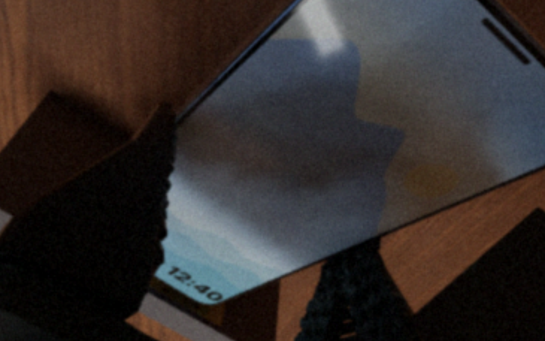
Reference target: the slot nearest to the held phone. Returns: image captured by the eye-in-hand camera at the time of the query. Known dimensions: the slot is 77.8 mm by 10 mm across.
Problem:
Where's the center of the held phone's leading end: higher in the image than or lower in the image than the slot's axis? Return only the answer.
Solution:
Higher
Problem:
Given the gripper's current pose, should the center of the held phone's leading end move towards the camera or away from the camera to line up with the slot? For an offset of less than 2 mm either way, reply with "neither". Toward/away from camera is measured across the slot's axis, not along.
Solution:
Away
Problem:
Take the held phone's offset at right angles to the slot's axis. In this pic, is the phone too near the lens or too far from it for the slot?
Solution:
Too near
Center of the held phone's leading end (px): [143, 262]
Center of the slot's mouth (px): [143, 268]
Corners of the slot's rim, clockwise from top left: [76, 217], [211, 296], [207, 316], [66, 236]
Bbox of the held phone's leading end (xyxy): [76, 216, 203, 305]
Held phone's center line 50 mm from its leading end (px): [209, 219]
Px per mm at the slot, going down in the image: 2.2
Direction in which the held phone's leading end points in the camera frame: [-0.56, 0.53, 0.64]
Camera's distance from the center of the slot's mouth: 20.7 cm
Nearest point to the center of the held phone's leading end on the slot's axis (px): [151, 263]
